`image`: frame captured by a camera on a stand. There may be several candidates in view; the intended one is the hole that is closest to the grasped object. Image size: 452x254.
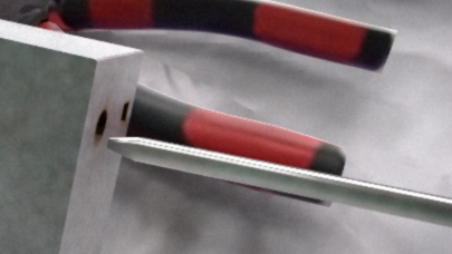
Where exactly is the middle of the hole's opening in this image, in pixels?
(101, 126)

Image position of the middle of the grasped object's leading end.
(109, 143)

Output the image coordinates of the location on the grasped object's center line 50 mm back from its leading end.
(377, 197)

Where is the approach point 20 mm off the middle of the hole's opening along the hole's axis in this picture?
(196, 151)

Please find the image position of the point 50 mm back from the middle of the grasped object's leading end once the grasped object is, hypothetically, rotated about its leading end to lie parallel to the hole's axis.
(370, 213)

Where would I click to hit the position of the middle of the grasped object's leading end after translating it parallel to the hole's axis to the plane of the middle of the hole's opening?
(96, 139)

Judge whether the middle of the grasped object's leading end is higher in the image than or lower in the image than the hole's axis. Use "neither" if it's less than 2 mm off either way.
lower

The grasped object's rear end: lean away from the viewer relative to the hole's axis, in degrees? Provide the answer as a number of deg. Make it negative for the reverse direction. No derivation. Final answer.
-3

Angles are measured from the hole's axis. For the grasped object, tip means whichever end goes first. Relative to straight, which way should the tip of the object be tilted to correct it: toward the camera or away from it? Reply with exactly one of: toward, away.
toward

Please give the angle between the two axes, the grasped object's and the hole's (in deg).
5°
